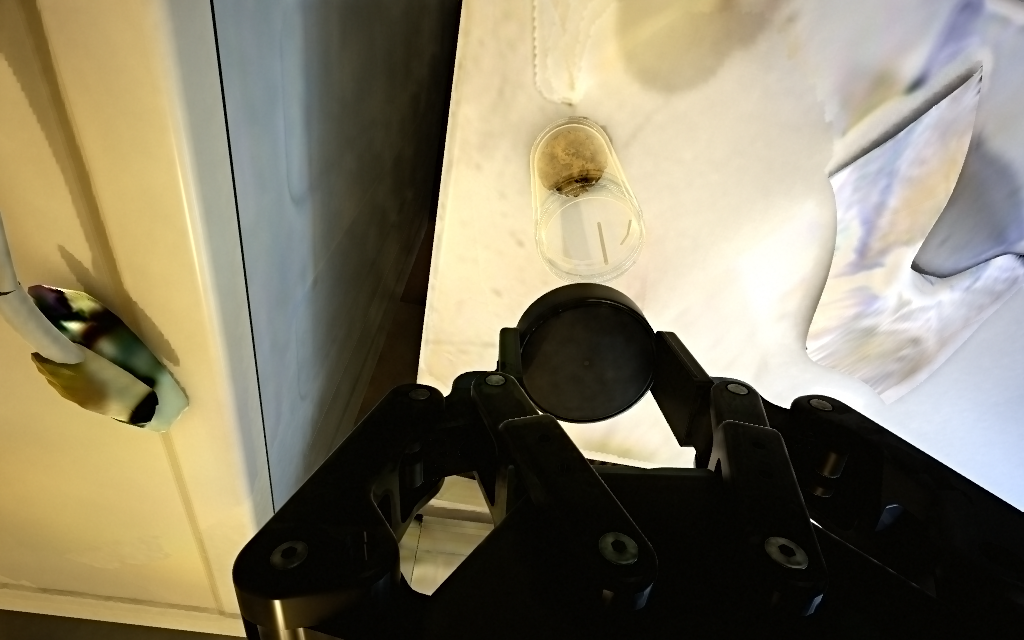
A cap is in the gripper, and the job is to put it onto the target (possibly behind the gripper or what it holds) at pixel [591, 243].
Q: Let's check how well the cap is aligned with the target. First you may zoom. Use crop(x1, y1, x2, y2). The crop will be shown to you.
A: crop(390, 130, 710, 450)
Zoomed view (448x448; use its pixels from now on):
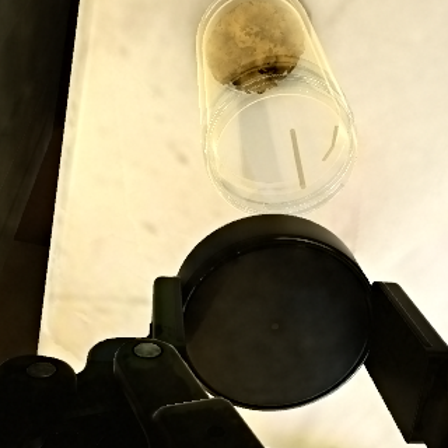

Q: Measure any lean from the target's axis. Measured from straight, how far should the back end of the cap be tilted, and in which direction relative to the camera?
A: 11°, away from the camera

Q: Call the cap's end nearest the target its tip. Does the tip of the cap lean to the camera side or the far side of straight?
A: It leans to the far side, by 11°.

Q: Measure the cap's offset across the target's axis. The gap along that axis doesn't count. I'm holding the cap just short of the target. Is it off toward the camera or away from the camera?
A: It's off away from the camera.

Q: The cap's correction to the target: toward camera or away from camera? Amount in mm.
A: Toward camera, 16.5 mm.

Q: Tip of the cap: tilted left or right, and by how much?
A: Left by 5°
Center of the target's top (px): (282, 159)
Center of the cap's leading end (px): (267, 302)
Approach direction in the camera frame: [0.03, -0.60, 0.80]
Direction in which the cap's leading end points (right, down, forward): [-0.01, -0.43, 0.90]
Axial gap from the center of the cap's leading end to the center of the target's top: 43.9 mm
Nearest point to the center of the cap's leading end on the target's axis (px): (301, 244)
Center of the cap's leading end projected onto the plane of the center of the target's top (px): (254, 211)
